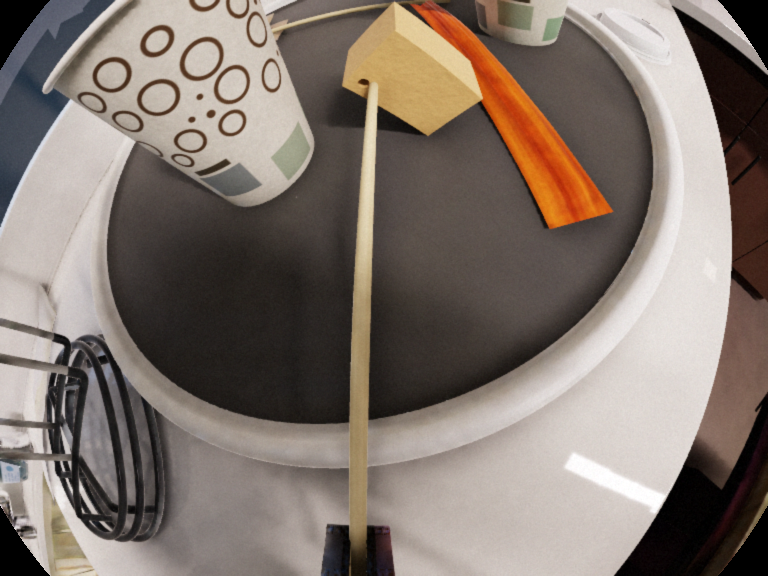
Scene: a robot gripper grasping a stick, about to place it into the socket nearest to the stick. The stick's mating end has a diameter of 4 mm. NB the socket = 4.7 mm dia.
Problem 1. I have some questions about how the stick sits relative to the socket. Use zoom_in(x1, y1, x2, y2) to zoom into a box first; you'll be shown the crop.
zoom_in(330, 40, 430, 140)
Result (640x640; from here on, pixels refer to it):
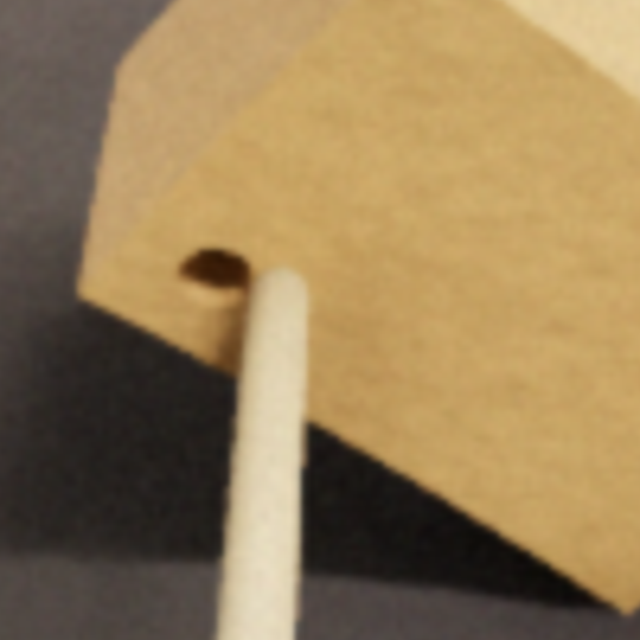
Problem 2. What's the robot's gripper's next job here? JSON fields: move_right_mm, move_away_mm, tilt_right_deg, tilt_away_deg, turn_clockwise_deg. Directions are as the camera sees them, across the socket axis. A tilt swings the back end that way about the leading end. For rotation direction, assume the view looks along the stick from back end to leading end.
{"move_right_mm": -4.0, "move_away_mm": 0.2, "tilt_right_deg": 1, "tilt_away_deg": -2, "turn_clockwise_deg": 0}
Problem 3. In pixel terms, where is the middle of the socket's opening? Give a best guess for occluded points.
x=215, y=277
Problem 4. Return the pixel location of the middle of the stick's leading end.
x=279, y=280
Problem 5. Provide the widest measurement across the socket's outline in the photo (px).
76 px
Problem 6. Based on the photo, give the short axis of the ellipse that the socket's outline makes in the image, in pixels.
57 px
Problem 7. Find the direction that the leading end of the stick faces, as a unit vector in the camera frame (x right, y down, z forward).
[0.02, -0.97, 0.25]
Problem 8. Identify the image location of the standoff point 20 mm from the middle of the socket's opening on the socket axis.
x=197, y=473
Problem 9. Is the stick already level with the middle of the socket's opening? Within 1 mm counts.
Yes
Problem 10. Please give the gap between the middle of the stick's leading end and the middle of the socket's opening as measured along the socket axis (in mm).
0.3 mm
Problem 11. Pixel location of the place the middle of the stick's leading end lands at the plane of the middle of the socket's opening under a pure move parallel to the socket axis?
x=279, y=278
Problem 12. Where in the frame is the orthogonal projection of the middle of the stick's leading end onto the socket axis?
x=214, y=280
